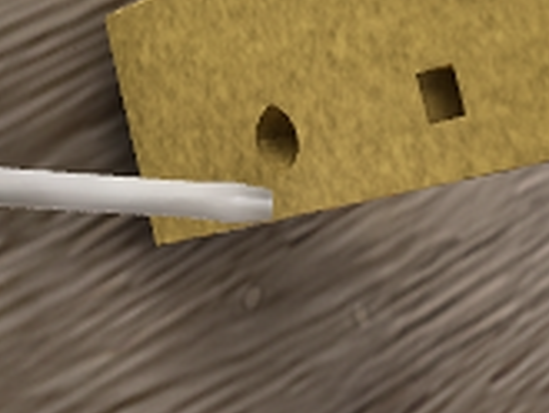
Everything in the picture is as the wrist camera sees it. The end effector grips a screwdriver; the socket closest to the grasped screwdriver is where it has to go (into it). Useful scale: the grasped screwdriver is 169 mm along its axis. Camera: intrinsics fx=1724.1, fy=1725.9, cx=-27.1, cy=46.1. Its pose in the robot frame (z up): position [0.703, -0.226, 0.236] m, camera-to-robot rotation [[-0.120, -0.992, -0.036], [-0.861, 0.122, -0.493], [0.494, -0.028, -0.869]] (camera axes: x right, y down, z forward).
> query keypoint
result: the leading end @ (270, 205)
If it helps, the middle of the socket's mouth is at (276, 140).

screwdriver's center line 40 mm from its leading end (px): (36, 189)
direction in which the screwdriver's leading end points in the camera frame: [0.87, 0.10, 0.48]
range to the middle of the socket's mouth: 25.3 cm
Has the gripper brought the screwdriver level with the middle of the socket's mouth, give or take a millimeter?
yes
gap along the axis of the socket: 0.5 mm
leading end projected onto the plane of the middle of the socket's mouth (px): (273, 204)
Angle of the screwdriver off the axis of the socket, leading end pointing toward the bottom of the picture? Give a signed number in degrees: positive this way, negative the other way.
12
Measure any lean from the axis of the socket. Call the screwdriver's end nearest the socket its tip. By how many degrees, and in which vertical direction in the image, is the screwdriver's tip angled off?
12° down
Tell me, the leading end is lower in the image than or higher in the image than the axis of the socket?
lower
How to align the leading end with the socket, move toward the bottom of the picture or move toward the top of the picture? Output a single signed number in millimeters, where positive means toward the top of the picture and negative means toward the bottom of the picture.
9.0
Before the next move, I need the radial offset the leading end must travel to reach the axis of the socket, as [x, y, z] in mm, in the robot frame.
[9.5, 0.0, 2.5]
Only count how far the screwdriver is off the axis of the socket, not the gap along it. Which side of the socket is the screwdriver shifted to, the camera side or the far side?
The far side, 4.0 mm.
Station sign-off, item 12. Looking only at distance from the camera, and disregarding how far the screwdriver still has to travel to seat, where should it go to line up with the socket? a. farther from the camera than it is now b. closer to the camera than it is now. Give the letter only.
b
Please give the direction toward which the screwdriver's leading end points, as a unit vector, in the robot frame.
[-0.22, -0.98, 0.01]
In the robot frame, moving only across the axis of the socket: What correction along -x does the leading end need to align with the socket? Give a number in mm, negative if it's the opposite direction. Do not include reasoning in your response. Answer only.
-9.5
